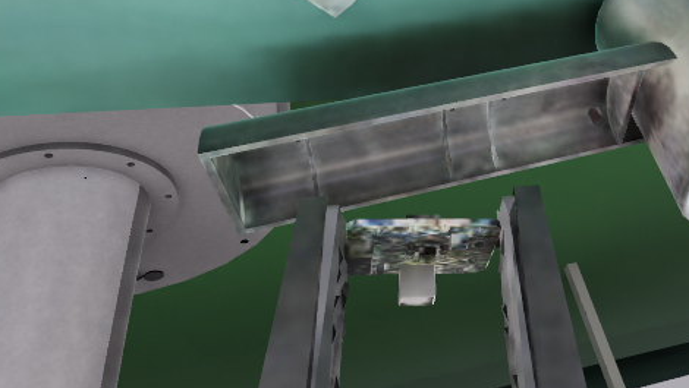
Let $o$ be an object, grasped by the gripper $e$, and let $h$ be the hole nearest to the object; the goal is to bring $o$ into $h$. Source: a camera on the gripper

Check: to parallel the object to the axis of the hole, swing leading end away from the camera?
yes
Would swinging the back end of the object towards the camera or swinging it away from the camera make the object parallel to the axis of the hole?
towards
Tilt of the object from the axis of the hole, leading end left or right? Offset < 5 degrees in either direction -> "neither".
right
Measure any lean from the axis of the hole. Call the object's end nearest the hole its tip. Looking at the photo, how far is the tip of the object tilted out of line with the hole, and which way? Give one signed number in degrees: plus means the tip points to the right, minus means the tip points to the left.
11°
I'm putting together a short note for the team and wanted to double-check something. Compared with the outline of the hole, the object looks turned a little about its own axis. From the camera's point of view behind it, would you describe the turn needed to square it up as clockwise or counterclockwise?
Counterclockwise
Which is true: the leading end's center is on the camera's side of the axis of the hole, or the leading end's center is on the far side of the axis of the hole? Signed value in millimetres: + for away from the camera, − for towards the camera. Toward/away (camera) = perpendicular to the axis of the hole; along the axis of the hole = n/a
-8
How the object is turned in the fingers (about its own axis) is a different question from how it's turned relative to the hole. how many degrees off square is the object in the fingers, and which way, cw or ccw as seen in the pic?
7° cw
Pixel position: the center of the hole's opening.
(442, 150)
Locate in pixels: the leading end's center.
(422, 221)
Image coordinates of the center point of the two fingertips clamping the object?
(423, 218)
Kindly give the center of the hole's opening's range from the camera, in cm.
13.5 cm
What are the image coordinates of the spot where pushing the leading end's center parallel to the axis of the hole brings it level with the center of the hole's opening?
(404, 138)
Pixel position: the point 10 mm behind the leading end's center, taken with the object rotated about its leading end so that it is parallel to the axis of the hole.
(433, 275)
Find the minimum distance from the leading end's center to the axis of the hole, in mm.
11
